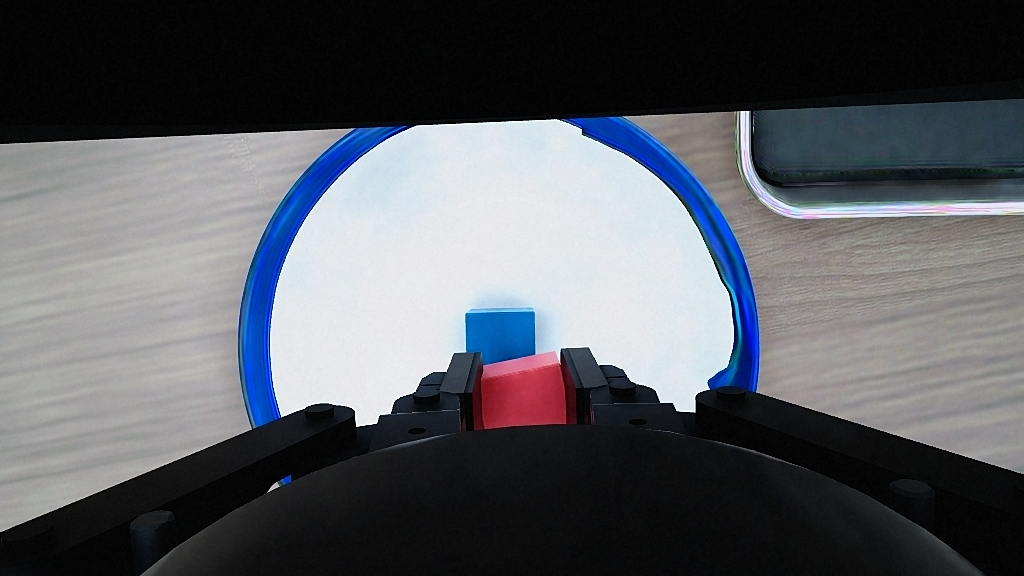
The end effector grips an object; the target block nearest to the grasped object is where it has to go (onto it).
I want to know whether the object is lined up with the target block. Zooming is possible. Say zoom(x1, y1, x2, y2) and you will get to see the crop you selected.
zoom(410, 250, 660, 500)
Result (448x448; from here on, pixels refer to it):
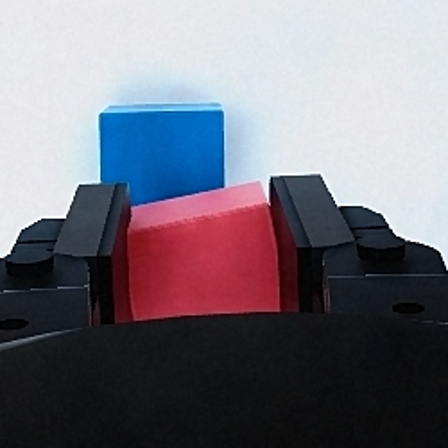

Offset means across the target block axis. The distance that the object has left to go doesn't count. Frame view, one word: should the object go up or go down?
up

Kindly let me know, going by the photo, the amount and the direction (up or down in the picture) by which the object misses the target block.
Down, 10 mm

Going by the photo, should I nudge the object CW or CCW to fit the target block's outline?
Nudge it 10.4° CW.

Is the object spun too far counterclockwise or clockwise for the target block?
Counterclockwise

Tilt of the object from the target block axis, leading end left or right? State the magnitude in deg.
Left, 0.1°

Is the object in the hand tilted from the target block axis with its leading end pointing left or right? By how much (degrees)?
Left, 0.1°

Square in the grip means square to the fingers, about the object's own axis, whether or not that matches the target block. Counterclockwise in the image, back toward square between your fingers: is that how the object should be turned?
No

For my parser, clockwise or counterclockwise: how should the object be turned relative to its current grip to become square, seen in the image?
clockwise

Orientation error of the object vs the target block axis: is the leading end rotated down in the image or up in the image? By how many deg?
Up, 1.1°

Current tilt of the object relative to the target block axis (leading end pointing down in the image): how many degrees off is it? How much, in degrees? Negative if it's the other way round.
-1.1
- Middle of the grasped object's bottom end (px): [206, 260]
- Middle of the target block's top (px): [162, 174]
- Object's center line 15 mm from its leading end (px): [206, 283]
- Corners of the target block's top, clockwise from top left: [97, 112], [223, 109], [226, 235], [101, 238]
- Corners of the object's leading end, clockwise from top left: [123, 208], [261, 179], [288, 312], [152, 340]
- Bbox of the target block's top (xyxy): [97, 109, 226, 238]
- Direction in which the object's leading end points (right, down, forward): [0.01, -0.06, 1.00]

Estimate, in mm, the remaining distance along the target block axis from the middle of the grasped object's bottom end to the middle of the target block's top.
Unclear when looking along the axis: probably 15 to 37 mm. A side view would help.
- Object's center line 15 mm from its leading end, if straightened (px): [206, 281]
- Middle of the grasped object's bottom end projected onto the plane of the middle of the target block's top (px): [205, 235]
